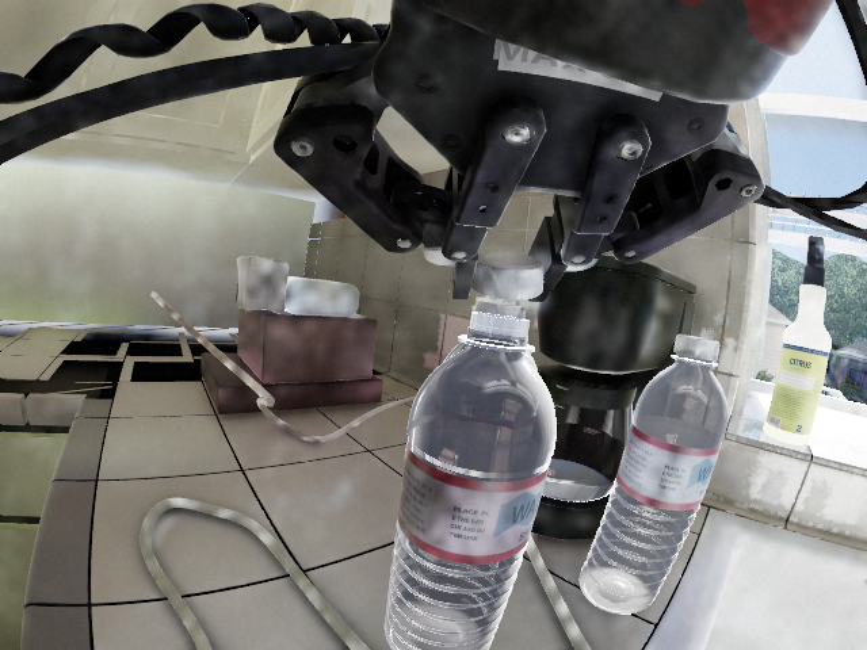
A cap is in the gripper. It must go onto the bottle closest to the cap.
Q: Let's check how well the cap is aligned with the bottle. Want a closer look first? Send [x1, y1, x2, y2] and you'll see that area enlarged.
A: [420, 210, 560, 350]
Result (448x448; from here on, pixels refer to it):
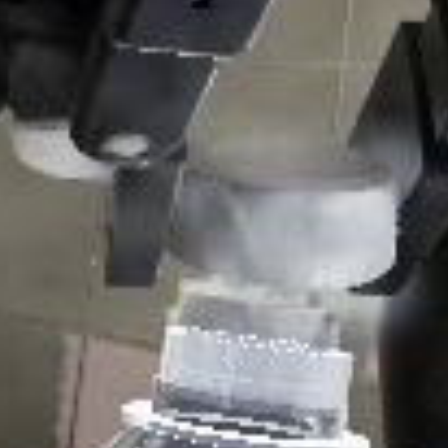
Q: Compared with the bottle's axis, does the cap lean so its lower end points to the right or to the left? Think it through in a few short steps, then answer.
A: Lower end at (275, 246)
10 mm back along its center line: (282, 170)
If it were straight, that would be at (285, 168)
The difference has a component of 2.6 px to the left
At about 7.99 px/mm, that's 2.6 / 7.99 = 0.3 mm
Its upper end leans asin(0.3 / 10) = 2° that way, so its lower end points to the right
Final answer: right
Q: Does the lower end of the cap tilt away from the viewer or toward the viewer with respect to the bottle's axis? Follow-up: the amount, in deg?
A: away, 21°
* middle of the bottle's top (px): (258, 340)
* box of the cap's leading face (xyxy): [158, 209, 392, 291]
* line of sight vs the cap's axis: 71°
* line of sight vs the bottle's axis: 87°
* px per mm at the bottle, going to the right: 7.9
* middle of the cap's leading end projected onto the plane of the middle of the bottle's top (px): (262, 341)
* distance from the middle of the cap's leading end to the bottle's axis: 0.7 mm
